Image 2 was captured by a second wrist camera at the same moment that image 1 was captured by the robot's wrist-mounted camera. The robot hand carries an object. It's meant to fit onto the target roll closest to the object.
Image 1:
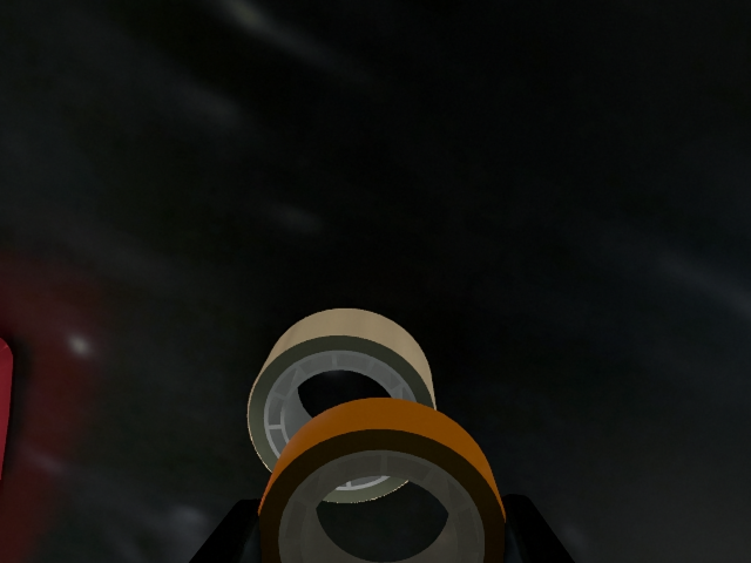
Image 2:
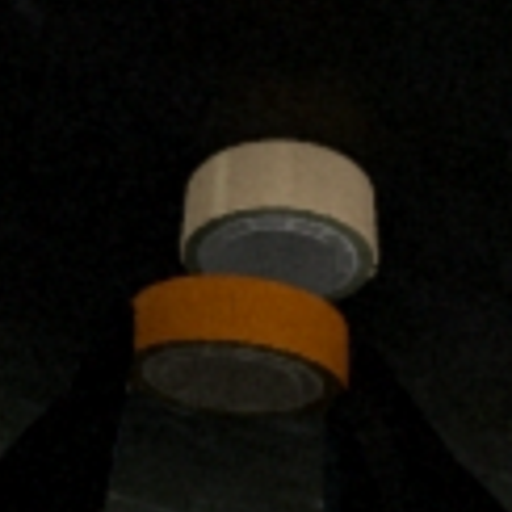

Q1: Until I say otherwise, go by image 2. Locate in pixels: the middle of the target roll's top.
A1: [276, 262]

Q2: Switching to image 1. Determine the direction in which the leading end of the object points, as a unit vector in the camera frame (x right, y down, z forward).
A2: [0.03, -0.19, 0.98]

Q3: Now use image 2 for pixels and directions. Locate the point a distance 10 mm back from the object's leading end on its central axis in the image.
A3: [231, 370]

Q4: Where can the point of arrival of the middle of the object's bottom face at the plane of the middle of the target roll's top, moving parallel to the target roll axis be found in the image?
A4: [240, 241]

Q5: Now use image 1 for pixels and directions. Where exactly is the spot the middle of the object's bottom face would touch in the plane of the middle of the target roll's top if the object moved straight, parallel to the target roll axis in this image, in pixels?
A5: [384, 445]

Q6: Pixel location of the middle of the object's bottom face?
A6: [382, 502]

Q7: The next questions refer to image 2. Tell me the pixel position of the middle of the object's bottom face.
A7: [235, 323]

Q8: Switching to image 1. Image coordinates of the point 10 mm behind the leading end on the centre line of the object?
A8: [381, 537]

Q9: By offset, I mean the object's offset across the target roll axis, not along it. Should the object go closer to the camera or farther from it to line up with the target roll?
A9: Closer

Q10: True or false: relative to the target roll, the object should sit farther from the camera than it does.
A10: False

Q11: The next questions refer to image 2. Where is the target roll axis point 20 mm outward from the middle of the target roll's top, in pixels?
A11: [274, 344]

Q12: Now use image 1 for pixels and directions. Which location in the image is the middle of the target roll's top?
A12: [341, 422]

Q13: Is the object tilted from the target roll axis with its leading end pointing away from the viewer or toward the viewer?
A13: away

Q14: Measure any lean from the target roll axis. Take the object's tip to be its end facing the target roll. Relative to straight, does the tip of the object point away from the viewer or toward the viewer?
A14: away

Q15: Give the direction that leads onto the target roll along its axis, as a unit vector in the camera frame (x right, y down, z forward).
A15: [0.03, -0.27, 0.96]

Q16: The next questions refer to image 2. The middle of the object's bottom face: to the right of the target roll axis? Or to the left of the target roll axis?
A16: left

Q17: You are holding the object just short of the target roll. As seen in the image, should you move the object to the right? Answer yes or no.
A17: Yes
